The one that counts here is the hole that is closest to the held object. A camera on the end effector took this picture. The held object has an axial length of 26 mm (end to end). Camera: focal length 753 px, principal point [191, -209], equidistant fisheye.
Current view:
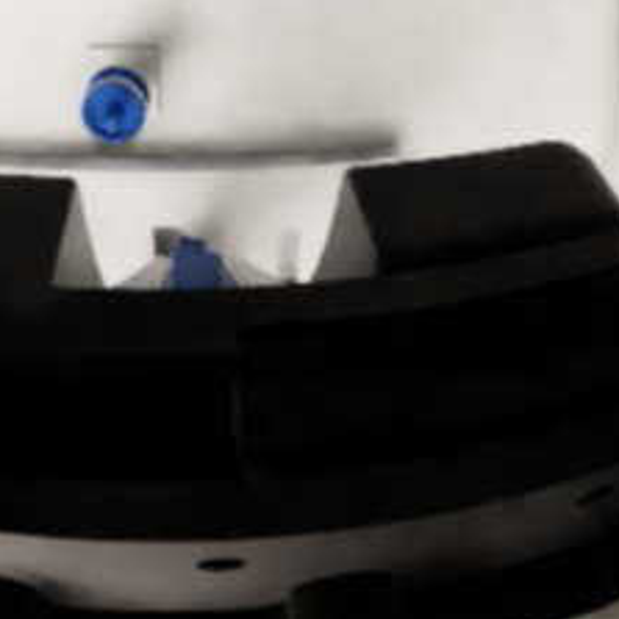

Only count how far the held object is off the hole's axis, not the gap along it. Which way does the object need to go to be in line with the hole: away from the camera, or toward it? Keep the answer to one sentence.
It needs to go toward the camera.
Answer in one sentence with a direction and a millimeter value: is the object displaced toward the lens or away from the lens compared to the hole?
It is displaced 1.6 mm away from the lens.
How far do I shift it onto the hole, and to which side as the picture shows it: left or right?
3.0 mm to the left
